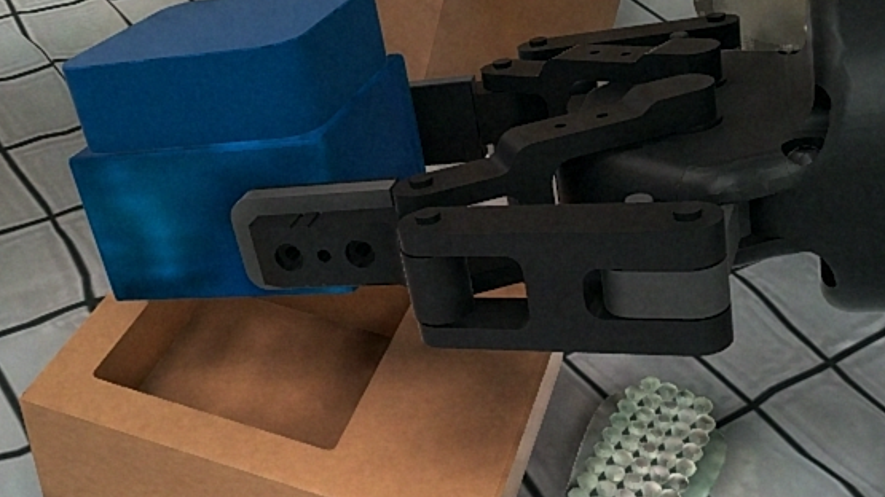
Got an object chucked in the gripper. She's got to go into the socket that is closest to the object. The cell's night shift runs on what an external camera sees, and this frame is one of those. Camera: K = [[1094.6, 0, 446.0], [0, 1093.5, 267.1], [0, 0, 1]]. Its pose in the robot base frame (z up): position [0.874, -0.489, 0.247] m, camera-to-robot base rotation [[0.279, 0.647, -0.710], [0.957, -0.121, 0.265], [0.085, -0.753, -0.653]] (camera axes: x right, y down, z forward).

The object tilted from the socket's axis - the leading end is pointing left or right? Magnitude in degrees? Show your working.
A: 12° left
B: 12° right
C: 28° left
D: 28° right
Leading end at [281, 238]
50 mm back along its center line: [231, 49]
If it were straight, that would be at [278, 69]
The difference has a component of 47.2 px left
At about 4.36 px/mm, that's 47.2 / 4.36 = 10.8 mm
Its top leans asin(10.8 / 50) = 12° that way, so its leading end points right
Answer: B
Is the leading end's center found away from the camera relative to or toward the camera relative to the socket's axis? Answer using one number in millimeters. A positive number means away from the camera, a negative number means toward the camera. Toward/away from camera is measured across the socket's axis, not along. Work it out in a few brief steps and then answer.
Leading end at [281, 238], socket at [265, 327]
Gap along the axis ≈ 22.7 mm
Pushed straight in, it lands at [282, 303]
Its miss has a component of 23.7 px away from the camera
Scale that way ≈ 2.58 px/mm
Offset = 23.7 / 2.58 = 9.2 mm
Answer: +9.2
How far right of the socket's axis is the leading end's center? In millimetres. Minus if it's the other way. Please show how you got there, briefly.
Leading end at [281, 238], socket at [265, 327]
Gap along the axis ≈ 22.7 mm
Pushed straight in, it lands at [282, 303]
Its miss has a component of 17.3 px right
Scale that way ≈ 3.78 px/mm
Offset = 17.3 / 3.78 = 4.6 mm
Answer: +4.6
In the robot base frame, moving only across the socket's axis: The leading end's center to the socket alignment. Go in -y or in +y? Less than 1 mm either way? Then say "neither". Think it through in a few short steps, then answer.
Move right ≈ -4.6 mm, along [0.15, 0.99, 0.00]
Move away from the camera ≈ -9.2 mm, along [-0.99, 0.15, 0.00]
y: -4.6 × 0.99 + -9.2 × 0.15 = -5.9 mm
Answer: -y
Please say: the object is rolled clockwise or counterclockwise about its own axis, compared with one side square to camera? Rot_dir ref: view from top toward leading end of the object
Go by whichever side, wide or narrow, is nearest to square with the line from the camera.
Clockwise
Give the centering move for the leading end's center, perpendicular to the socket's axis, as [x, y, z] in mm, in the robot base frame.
[8.4, -5.9, 0.0]
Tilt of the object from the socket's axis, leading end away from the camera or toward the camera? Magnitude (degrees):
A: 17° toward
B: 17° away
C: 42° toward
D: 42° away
A
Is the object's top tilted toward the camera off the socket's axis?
No
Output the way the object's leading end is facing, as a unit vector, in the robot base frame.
[0.32, 0.17, -0.93]
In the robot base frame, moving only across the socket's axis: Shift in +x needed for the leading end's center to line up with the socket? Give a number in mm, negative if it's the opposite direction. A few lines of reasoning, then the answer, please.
Move right ≈ -4.6 mm, along [0.15, 0.99, 0.00]
Move away from the camera ≈ -9.2 mm, along [-0.99, 0.15, 0.00]
x: -4.6 × 0.15 + -9.2 × -0.99 = 8.4 mm
Answer: +8.4
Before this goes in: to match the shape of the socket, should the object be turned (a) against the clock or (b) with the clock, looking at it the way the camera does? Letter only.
b
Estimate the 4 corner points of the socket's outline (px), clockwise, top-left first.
[210, 225], [420, 284], [333, 452], [89, 376]
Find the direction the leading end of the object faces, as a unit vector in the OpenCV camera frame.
[0.17, 0.89, 0.43]
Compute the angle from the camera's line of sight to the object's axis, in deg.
68°
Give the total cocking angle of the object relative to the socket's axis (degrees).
21°
